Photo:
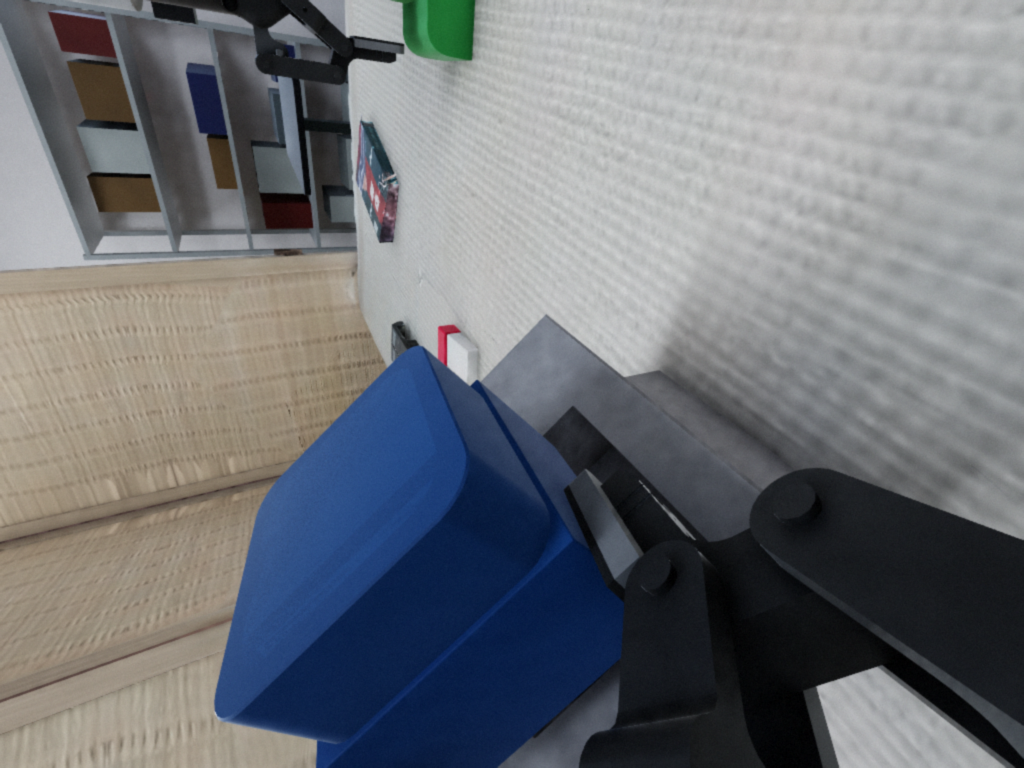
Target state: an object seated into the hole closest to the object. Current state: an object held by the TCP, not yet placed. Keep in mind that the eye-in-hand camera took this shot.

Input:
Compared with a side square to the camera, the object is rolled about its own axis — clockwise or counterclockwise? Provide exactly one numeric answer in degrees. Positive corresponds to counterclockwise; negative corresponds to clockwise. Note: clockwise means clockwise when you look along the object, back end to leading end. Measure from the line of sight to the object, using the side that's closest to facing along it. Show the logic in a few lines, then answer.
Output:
Across its leading end, its midline runs from (435, 663) to (601, 509)
Square to the camera, that would run from (460, 714) to (563, 483)
So it's rolled about 31° clockwise
Final answer: -31

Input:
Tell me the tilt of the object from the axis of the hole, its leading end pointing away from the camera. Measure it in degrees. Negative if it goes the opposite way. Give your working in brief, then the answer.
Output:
Leading end at (516, 588)
50 mm back along its center line: (370, 508)
If it were straight, that would be at (377, 550)
The difference has a component of 27.2 px away from the camera
At about 3.1 px/mm, that's 27.2 / 3.1 = 8.8 mm
Its back end leans asin(8.8 / 50) = 10° that way, so its leading end points towards the camera
Final answer: -10

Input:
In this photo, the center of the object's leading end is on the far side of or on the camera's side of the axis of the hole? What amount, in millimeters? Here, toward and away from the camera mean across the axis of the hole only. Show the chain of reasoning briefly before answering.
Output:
Leading end at (516, 588), hole at (556, 546)
Gap along the axis ≈ 7.8 mm
Pushed straight in, it lands at (531, 592)
Its miss has a component of 11.5 px away from the camera
Scale that way ≈ 3.06 px/mm
Offset = 11.5 / 3.06 = 3.8 mm
Final answer: Far side, 3.8 mm

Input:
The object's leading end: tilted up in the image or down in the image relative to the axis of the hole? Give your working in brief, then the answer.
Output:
Leading end at (516, 588)
50 mm back along its center line: (370, 508)
If it were straight, that would be at (377, 550)
The difference has a component of 35.3 px up in the image
At about 5.32 px/mm, that's 35.3 / 5.32 = 6.6 mm
Its back end leans asin(6.6 / 50) = 8° that way, so its leading end points down in the image
Final answer: Down

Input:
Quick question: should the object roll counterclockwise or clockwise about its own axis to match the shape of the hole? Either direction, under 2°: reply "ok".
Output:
ok

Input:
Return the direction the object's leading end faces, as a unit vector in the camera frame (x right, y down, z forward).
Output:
[0.63, 0.57, 0.53]

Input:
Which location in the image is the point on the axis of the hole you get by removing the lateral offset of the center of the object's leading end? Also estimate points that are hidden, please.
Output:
(543, 540)
